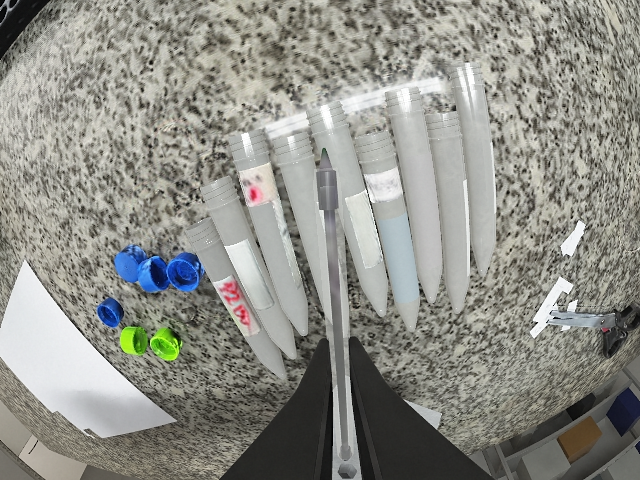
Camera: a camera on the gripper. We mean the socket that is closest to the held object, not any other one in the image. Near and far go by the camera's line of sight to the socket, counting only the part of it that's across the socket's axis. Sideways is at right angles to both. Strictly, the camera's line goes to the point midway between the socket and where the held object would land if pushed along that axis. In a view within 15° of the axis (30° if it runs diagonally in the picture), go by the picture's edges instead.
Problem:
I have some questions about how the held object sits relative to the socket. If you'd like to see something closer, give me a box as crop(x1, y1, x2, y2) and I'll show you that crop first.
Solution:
crop(300, 380, 400, 480)
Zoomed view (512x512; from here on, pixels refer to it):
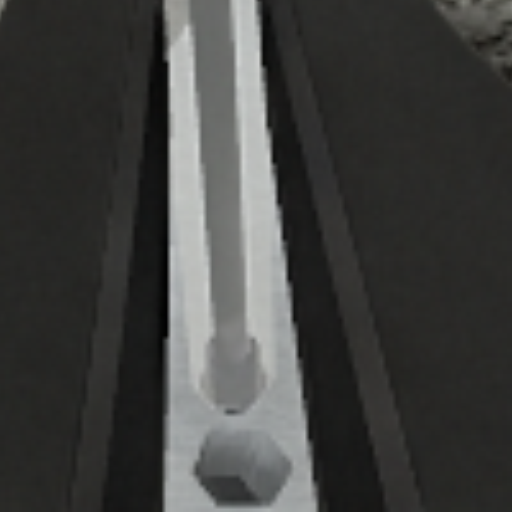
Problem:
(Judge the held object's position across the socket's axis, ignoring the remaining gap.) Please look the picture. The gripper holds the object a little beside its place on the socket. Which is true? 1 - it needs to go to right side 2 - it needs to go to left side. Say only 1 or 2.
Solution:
1
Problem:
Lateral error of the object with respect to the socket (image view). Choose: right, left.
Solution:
Left
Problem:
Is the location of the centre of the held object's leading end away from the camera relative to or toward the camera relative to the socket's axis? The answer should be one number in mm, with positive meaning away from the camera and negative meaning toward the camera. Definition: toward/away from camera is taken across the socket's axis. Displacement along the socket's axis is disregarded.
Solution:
2
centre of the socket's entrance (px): (240, 466)
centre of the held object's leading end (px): (233, 390)
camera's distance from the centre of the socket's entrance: 17.5 cm
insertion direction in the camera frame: [-0.11, 0.92, 0.37]
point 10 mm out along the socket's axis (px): (258, 431)
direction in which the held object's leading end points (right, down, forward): [0.08, 0.96, 0.27]
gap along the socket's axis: 14 mm
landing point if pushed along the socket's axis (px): (211, 442)
